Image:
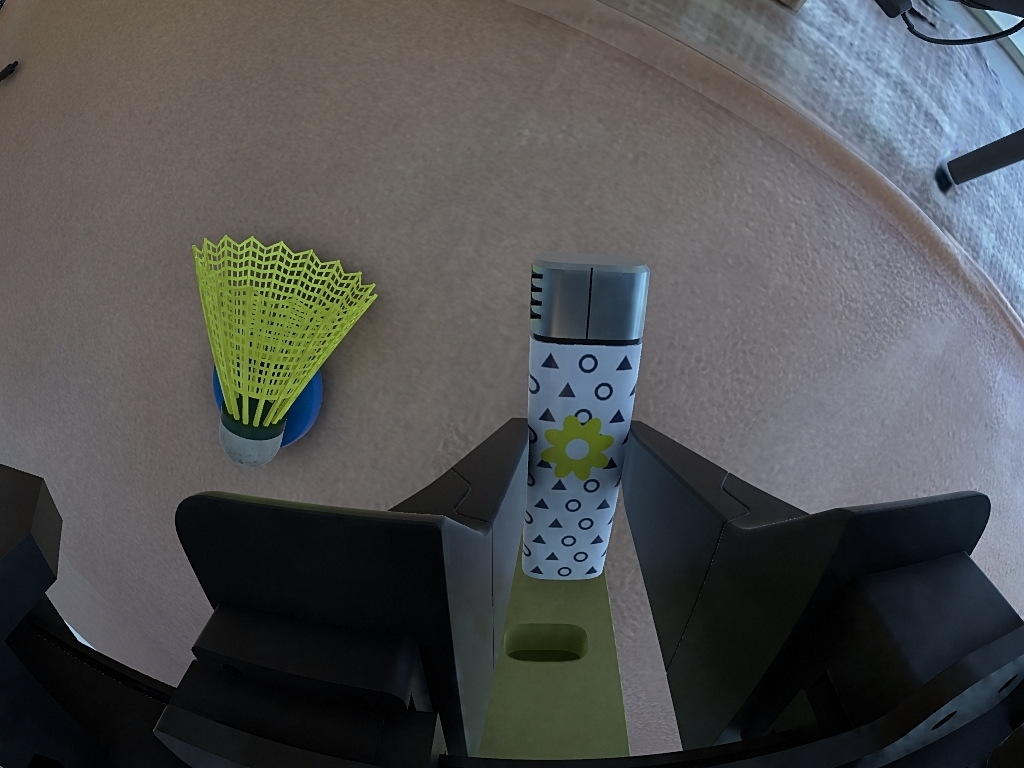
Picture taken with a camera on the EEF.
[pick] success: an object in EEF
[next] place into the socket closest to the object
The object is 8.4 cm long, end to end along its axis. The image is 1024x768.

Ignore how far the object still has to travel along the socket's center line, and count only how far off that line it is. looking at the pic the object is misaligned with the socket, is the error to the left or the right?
to the right
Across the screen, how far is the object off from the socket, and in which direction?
2 mm to the right
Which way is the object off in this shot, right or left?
It's off to the right.
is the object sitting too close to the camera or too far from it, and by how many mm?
too far from the camera, 15 mm
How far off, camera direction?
15 mm too far from the camera.
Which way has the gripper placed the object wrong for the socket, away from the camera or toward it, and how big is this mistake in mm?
Away from the camera, 15 mm.
